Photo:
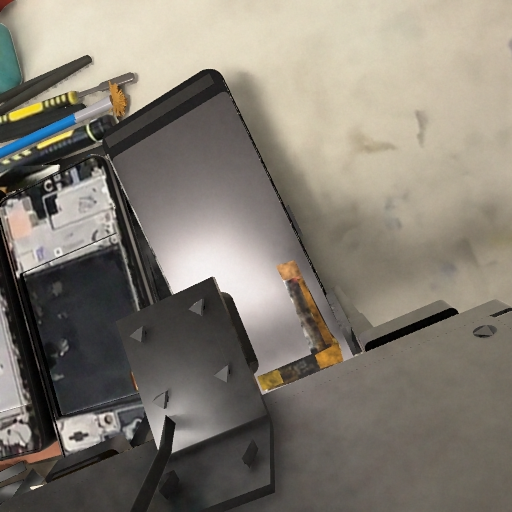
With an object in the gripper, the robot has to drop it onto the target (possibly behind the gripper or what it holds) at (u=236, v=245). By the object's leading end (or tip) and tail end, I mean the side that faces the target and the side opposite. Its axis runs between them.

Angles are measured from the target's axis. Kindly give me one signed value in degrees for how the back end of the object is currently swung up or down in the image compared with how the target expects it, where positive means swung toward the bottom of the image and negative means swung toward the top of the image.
+5°
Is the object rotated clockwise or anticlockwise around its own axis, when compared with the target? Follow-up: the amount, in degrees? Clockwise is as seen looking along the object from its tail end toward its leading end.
clockwise, 1 degree
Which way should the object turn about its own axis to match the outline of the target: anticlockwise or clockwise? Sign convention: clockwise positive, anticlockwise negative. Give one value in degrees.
-1
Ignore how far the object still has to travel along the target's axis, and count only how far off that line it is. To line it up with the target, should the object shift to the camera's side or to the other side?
the camera's side
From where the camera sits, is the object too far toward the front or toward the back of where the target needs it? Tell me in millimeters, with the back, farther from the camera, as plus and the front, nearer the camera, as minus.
+3.6 mm
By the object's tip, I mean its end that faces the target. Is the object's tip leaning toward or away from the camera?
It's leaning away from the camera.
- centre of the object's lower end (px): (222, 244)
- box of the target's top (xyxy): [133, 95, 358, 397]
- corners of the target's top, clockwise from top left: (133, 159), (236, 95), (358, 348), (235, 397)
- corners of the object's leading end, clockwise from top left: (99, 136), (216, 63), (360, 363), (228, 413)
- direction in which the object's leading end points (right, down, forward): [0.21, -0.08, 0.97]
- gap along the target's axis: 10.7 mm
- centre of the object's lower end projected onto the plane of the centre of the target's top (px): (229, 245)
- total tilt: 6 degrees
